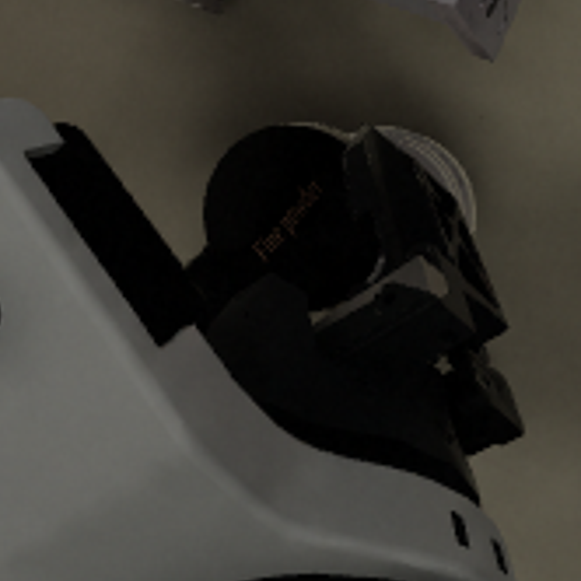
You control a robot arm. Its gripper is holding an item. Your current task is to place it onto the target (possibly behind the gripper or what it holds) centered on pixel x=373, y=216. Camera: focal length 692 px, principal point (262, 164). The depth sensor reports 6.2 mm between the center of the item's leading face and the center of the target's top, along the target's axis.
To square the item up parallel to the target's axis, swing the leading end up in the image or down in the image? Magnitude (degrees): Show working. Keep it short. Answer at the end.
Leading end at (301, 213)
10 mm back along its center line: (290, 219)
If it were straight, that would be at (290, 215)
The difference has a component of 4.1 px down in the image
At about 3.68 px/mm, that's 4.1 / 3.68 = 1.1 mm
Its tail end leans asin(1.1 / 10) = 6° that way, so its leading end points up in the image
So: down, 6 degrees
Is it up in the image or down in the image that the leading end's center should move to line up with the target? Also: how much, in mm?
down, 5.0 mm
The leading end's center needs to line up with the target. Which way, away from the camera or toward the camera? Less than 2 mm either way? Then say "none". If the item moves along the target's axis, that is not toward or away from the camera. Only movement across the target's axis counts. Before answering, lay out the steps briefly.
Leading end at (301, 213), target at (373, 216)
Gap along the axis ≈ 6.2 mm
Pushed straight on, it lands at (308, 212)
Its miss has a component of 62.3 px away from the camera
Scale that way ≈ 3.34 px/mm
Offset = 62.3 / 3.34 = 18.7 mm
So: toward
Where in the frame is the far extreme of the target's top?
(294, 232)
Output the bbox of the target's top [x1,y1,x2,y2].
[293, 131, 460, 300]
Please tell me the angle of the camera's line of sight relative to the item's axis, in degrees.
20 degrees
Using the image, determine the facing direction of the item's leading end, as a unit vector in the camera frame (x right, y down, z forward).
[0.36, -0.10, 0.93]
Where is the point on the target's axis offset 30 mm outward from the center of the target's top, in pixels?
(345, 223)
